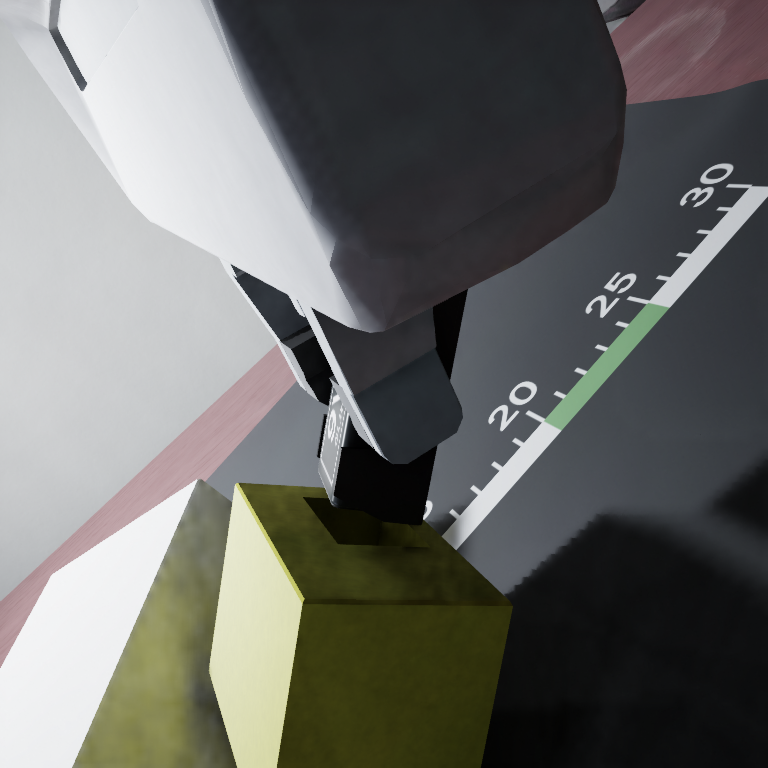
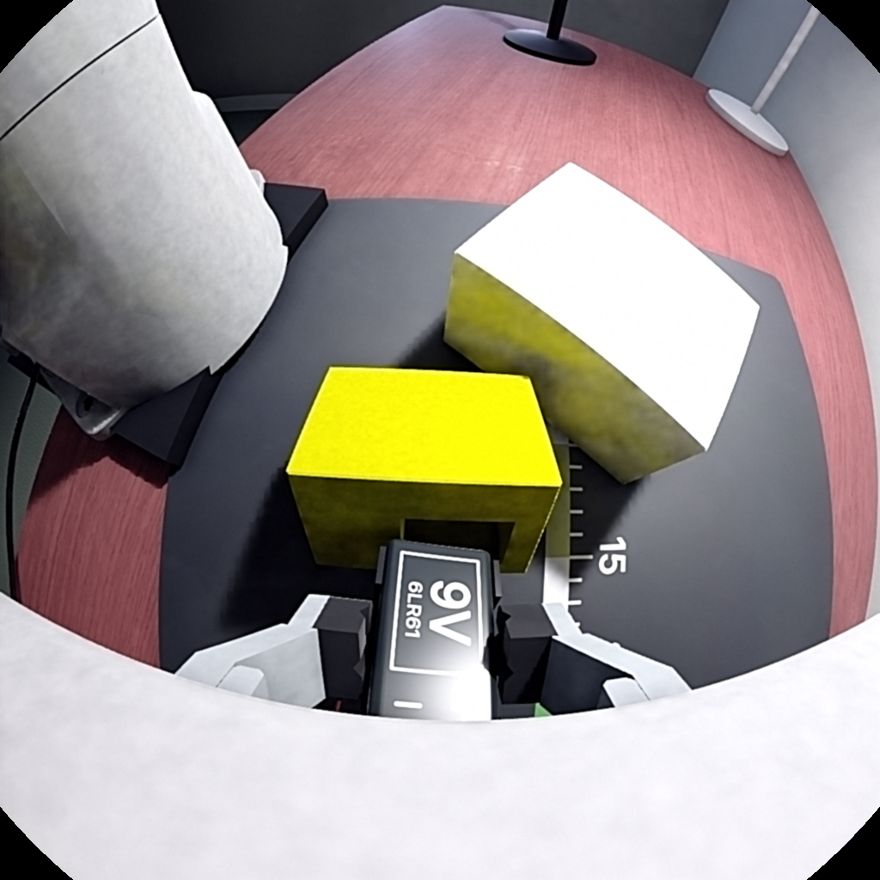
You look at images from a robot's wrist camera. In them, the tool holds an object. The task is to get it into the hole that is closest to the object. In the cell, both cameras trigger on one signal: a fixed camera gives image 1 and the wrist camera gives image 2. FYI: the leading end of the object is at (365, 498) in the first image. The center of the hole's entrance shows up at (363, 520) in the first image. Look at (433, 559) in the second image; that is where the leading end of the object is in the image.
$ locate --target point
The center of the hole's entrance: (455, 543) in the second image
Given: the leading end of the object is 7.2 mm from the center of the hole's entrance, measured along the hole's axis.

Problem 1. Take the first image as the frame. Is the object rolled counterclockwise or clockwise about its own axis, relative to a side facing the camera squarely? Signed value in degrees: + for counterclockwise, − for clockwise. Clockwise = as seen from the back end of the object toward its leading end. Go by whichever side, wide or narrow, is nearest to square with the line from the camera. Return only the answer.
13
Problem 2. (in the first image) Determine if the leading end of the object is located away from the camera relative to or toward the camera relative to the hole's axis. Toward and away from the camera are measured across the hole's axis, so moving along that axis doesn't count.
Toward
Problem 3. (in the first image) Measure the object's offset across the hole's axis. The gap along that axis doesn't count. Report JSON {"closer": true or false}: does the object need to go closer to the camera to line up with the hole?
{"closer": false}
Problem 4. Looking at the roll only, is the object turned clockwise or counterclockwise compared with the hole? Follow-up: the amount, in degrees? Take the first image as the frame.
Clockwise, 8°
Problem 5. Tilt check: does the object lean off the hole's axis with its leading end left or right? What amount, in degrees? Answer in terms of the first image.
Left, 1°
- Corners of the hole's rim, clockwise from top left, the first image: (302, 496), (385, 501), (431, 547), (338, 544)
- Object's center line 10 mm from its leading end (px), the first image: (373, 455)
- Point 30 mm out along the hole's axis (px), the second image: (457, 644)
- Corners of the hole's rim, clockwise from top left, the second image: (399, 518), (515, 521), (501, 564), (401, 561)
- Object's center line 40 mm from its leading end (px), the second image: (428, 710)
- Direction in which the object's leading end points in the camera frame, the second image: [0.02, -0.65, 0.76]
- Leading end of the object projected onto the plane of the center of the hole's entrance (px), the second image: (434, 537)
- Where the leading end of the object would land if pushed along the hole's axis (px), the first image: (360, 529)
